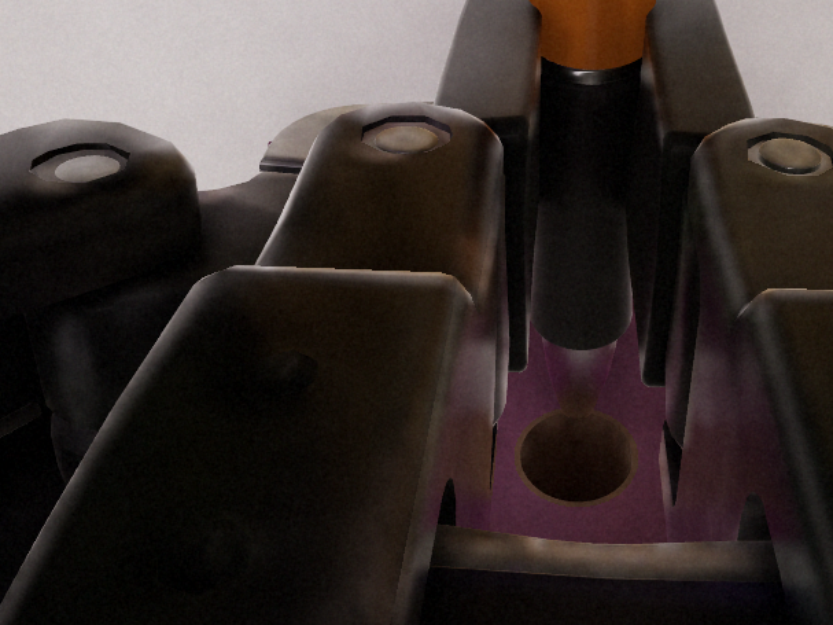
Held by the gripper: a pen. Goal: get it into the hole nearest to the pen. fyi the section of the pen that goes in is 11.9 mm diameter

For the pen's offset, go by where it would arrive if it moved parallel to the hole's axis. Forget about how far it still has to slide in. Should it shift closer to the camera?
Yes
